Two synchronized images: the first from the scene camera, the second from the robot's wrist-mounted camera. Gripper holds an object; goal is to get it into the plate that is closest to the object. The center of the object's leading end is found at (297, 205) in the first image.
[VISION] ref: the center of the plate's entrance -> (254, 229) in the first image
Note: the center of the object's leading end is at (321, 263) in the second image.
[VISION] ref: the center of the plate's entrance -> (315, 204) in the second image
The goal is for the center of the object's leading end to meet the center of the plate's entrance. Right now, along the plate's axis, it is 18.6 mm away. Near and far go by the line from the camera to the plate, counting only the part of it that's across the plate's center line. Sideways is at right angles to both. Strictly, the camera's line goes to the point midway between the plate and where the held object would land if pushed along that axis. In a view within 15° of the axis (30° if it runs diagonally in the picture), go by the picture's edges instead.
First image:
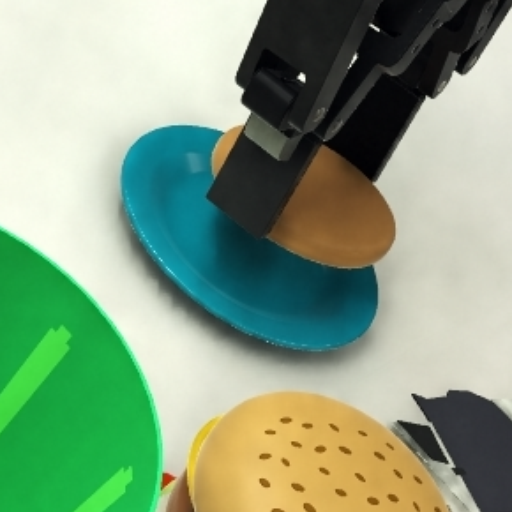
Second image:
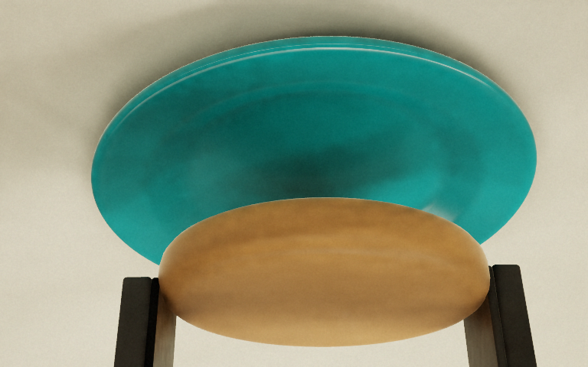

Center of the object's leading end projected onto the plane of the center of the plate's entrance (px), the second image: (317, 189)
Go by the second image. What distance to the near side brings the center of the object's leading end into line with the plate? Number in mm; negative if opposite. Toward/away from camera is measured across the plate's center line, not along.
-6
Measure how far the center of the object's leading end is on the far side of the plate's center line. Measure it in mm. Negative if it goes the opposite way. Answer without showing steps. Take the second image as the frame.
-6
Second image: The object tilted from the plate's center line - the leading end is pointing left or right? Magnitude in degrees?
Right, 3°
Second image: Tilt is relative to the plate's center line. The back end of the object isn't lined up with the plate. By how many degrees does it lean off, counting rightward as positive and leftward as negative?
-3°
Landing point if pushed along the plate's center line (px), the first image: (267, 242)
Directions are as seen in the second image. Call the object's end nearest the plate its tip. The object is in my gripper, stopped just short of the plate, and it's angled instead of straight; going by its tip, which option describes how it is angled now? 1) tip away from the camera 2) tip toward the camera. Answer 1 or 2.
2
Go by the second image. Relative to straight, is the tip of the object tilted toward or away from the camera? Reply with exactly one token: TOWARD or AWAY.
TOWARD
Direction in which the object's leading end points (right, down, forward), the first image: [-0.44, 0.76, 0.48]
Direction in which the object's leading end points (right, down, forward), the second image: [0.01, -0.88, 0.48]
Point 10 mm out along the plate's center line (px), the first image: (269, 209)
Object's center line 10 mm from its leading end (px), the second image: (322, 309)
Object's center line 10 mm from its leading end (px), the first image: (311, 181)
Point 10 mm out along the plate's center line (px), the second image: (318, 242)
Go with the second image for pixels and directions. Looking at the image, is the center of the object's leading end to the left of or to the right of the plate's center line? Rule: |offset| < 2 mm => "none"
none
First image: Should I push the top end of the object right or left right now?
Right
